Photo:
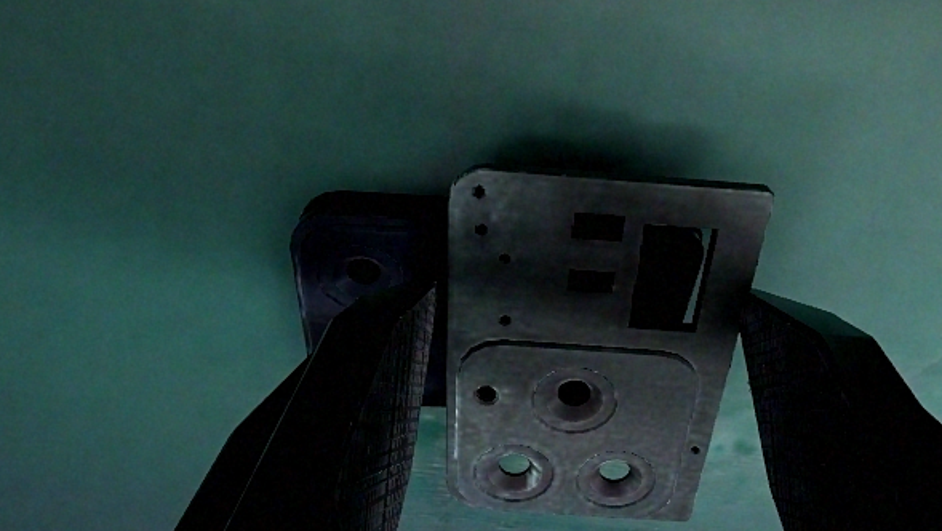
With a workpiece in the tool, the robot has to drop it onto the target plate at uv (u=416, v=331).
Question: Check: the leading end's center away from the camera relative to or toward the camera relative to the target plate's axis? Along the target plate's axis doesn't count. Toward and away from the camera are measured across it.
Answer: Toward
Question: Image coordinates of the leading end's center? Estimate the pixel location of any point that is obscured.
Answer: (587, 363)
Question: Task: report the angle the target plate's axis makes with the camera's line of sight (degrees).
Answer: 45.6
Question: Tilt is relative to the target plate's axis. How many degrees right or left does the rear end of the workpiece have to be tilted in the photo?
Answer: 4.7° right.
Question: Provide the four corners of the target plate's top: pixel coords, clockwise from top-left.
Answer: (283, 222), (542, 236), (518, 413), (312, 409)
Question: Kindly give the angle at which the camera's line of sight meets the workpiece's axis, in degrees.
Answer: 39.1
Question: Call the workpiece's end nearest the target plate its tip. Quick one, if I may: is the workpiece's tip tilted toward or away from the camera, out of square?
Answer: Away
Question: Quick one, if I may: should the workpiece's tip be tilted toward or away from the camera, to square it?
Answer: Toward
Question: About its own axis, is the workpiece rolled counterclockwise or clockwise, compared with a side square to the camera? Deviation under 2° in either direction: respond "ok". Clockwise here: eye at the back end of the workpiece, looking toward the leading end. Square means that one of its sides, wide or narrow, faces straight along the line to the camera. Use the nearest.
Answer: Clockwise
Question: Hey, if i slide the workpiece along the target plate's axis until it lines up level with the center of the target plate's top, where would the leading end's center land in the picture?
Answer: (580, 320)
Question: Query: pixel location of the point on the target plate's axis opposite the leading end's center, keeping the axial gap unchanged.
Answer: (410, 375)
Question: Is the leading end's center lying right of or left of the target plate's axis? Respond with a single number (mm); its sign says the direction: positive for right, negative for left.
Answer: +31.8
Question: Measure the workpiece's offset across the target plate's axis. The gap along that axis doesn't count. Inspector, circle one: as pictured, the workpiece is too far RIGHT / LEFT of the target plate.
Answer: Right
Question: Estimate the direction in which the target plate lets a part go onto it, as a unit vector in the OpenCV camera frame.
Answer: [-0.07, -0.58, 0.81]
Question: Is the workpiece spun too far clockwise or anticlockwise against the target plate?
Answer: anticlockwise
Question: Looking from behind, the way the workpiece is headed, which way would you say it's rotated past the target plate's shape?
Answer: Counterclockwise.
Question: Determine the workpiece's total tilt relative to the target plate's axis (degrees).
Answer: 10.2
